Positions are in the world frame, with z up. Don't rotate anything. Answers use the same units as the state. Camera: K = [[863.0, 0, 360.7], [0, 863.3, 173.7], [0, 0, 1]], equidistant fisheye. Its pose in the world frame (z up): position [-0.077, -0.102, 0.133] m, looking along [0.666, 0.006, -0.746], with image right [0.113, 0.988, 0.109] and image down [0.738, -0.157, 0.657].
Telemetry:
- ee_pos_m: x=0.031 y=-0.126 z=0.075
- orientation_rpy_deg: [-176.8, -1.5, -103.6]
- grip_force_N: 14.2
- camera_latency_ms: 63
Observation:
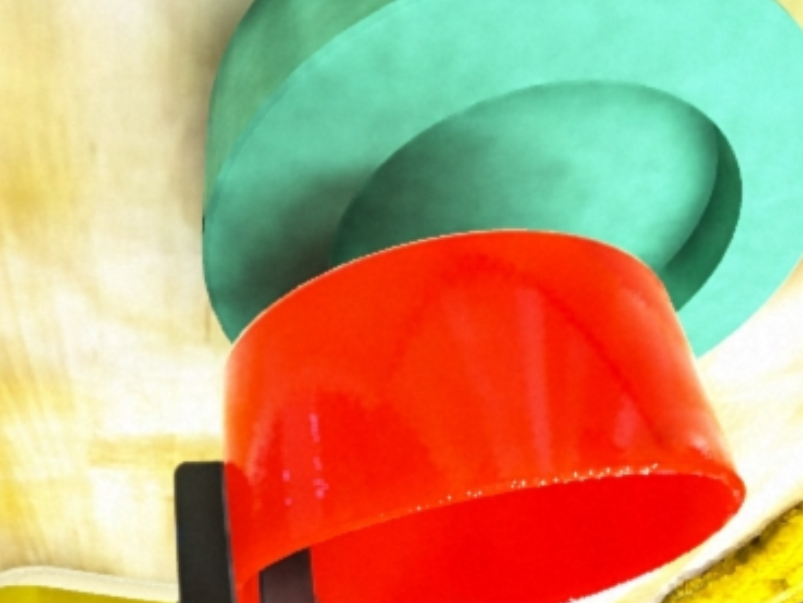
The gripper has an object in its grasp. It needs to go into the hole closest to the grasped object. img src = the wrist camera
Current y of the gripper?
-0.126 m
